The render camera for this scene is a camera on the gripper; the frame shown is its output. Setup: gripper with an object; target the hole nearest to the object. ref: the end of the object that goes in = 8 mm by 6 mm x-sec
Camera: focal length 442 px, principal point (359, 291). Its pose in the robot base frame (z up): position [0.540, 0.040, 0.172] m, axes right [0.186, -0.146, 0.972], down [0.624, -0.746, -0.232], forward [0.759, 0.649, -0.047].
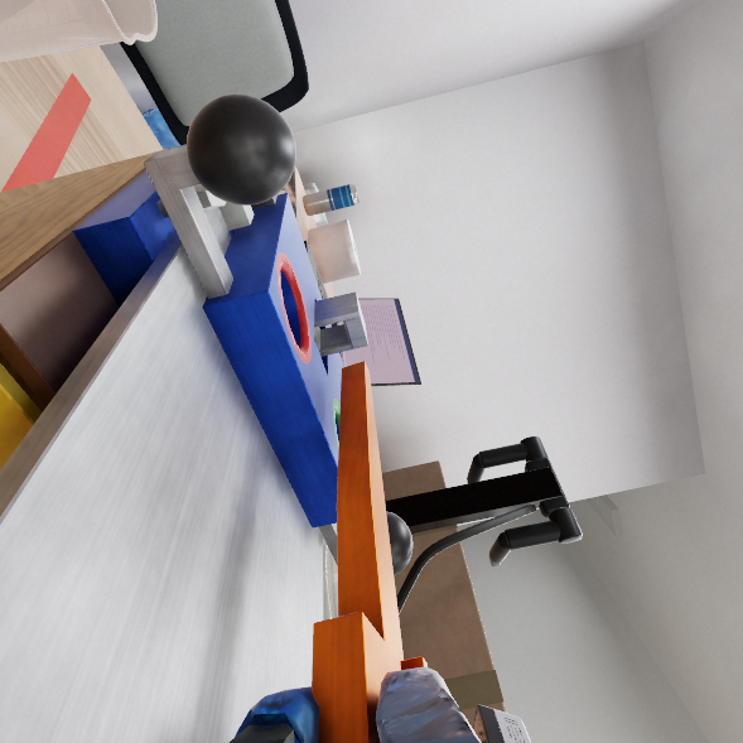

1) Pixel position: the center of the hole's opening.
(331, 336)

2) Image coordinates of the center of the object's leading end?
(355, 369)

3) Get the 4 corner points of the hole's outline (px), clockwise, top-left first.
(312, 329), (343, 322), (349, 343), (319, 350)

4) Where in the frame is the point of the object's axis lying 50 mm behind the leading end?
(366, 513)

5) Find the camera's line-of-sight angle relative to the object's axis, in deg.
40.1°

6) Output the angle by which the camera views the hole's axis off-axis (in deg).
36.0°

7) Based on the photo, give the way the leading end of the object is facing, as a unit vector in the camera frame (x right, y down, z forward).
[-0.06, -0.50, 0.86]

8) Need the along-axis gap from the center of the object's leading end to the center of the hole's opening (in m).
0.020 m

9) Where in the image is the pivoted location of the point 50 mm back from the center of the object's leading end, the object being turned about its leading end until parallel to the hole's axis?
(370, 513)

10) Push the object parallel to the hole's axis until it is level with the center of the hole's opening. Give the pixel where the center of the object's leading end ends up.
(351, 333)

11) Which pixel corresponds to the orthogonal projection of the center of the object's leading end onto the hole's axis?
(332, 372)

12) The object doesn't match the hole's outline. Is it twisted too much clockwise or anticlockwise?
anticlockwise

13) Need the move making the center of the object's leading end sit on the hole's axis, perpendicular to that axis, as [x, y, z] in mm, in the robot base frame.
[-0.9, 0.3, -7.3]

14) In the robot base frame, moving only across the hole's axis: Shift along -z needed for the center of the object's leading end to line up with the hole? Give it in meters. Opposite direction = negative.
0.007

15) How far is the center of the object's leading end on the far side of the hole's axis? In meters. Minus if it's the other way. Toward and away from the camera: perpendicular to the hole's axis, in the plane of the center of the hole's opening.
0.000

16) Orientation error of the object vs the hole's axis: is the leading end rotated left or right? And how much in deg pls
right, 1.0°

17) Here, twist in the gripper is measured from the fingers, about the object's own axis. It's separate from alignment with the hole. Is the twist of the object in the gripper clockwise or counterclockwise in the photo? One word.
counterclockwise

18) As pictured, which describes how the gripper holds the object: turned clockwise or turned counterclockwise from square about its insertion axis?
It's held turned counterclockwise from square.

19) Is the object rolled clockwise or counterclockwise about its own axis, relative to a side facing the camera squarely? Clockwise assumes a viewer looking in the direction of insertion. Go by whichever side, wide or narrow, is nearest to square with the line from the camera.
counterclockwise

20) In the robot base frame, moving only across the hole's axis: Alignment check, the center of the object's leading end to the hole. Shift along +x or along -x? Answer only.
-x

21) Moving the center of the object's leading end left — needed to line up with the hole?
yes

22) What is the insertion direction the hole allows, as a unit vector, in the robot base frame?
[0.33, 0.95, 0.00]

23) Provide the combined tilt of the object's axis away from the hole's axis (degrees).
1.0°
